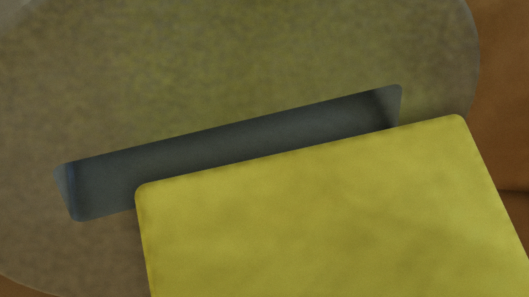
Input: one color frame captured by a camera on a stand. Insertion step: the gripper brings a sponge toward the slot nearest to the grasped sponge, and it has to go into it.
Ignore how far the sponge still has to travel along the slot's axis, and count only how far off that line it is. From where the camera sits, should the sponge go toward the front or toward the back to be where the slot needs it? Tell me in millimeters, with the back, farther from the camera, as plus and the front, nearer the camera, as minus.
-7.0 mm
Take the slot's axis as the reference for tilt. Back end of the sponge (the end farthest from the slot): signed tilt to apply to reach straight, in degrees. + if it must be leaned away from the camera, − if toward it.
-12°
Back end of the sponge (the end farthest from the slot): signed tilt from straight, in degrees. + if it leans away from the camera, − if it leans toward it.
12°
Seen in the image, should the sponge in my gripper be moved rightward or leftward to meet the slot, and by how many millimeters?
Leftward, 11.5 mm
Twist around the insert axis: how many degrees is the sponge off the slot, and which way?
2°, clockwise
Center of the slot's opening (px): (243, 150)
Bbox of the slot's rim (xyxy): [49, 80, 403, 224]
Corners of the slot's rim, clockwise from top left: (49, 166), (403, 80), (396, 137), (72, 224)
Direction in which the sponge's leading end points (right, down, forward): [-0.33, -0.80, 0.50]
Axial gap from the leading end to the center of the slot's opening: 3.8 mm
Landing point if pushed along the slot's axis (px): (300, 149)
